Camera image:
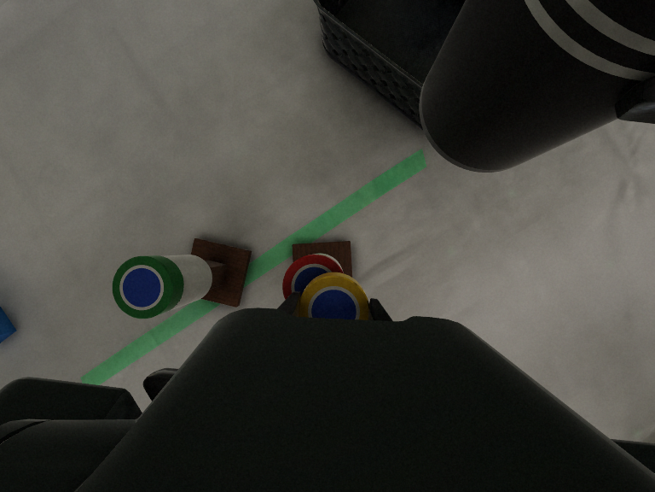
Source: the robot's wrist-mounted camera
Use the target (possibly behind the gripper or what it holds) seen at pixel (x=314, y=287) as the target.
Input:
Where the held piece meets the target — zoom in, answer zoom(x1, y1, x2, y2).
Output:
zoom(240, 210, 440, 410)
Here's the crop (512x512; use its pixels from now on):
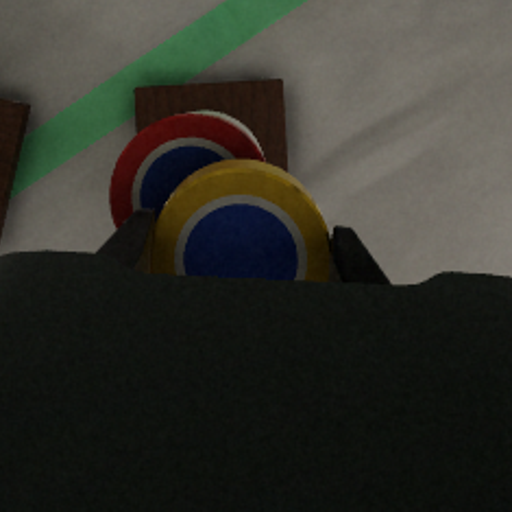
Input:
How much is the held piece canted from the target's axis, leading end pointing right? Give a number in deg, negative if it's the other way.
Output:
0.0
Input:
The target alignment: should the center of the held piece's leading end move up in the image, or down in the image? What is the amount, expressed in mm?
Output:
up, 10 mm
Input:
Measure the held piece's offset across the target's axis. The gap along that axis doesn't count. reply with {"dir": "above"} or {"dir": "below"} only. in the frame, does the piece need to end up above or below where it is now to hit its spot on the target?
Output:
{"dir": "above"}
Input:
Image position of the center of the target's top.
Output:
(190, 197)
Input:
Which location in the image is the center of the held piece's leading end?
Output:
(241, 242)
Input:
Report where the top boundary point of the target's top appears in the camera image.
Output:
(190, 113)
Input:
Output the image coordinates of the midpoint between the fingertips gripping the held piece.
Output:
(242, 237)
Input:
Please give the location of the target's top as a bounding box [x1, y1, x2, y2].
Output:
[108, 114, 272, 279]
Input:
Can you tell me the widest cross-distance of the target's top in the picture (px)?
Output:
167 px
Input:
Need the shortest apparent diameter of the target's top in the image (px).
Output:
162 px
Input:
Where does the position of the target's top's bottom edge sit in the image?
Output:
(190, 280)
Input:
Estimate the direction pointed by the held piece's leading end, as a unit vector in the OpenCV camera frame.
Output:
[0.03, -0.07, 1.00]
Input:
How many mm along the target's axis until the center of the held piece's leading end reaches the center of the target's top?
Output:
Hard to tell when looking along the axis: roughly 0 to 15 mm. A side view would settle it.
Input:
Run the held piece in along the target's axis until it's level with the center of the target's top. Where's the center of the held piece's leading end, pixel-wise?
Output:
(241, 239)
